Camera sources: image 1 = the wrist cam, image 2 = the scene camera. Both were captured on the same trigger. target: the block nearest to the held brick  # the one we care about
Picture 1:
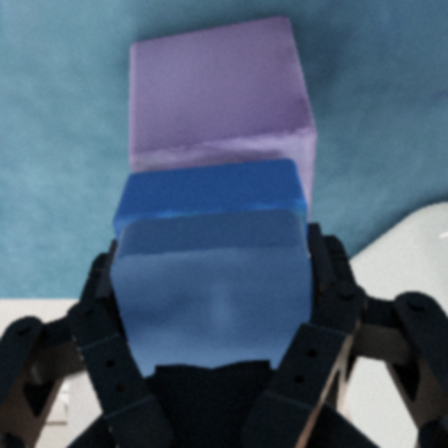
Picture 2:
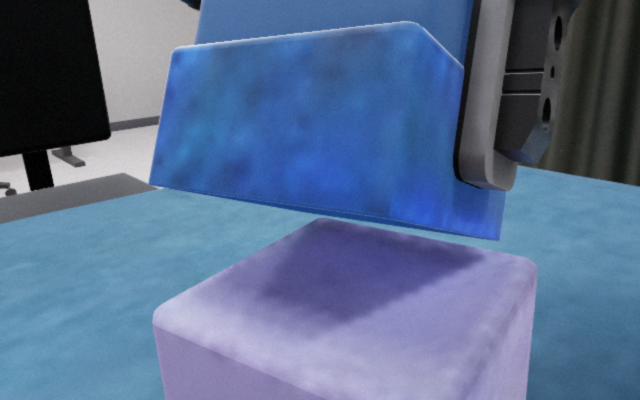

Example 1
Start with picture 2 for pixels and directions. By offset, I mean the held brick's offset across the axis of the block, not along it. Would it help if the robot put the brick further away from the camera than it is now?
No
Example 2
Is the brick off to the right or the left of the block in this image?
The left
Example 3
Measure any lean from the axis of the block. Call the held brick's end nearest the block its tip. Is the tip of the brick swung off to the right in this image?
No.
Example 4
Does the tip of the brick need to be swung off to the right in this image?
Yes.
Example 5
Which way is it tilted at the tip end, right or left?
left
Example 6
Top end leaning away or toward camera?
away
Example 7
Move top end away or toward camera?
toward
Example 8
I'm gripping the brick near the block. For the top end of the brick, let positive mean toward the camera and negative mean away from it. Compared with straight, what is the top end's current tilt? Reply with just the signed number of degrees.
-21.2
